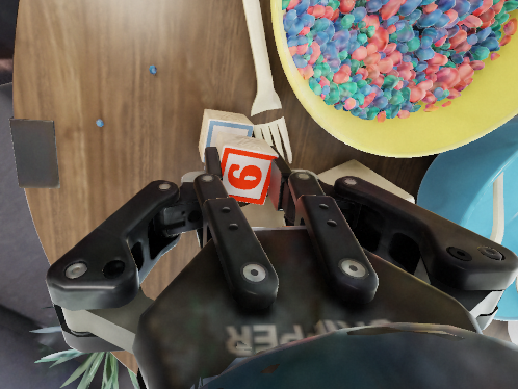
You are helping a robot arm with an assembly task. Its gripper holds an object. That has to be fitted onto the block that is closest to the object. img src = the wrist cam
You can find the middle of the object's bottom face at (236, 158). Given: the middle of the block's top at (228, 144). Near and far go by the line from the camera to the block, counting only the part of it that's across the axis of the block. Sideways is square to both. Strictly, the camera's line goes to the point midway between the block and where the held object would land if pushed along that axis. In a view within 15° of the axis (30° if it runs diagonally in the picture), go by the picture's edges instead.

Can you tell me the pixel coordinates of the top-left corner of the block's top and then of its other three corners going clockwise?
(210, 120), (253, 126), (244, 167), (202, 162)
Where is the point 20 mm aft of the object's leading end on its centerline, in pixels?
(241, 169)
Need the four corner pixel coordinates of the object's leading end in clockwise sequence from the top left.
(217, 130), (265, 139), (253, 183), (207, 175)
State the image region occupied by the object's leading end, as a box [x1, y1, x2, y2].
[207, 130, 265, 183]
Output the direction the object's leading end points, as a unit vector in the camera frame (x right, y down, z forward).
[-0.06, -0.30, 0.95]
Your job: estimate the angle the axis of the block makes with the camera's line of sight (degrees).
22
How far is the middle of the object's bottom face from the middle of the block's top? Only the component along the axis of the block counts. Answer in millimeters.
8 mm
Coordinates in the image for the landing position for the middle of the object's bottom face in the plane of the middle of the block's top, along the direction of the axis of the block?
(233, 153)
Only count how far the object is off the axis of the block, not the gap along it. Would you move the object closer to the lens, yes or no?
Yes
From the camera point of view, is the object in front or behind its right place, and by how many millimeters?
Behind, 8 mm
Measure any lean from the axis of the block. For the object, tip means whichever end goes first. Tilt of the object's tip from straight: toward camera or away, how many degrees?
Away, 4°
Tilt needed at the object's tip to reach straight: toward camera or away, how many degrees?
Toward, 4°
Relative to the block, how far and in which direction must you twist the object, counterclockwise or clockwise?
Twist it 3° counterclockwise.
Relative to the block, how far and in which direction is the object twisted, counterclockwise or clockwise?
It's twisted 3° clockwise.
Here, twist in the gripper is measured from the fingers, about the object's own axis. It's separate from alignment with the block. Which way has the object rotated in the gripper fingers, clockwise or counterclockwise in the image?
Clockwise
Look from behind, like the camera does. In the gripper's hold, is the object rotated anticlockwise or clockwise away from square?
It's rotated clockwise by 12 degrees.
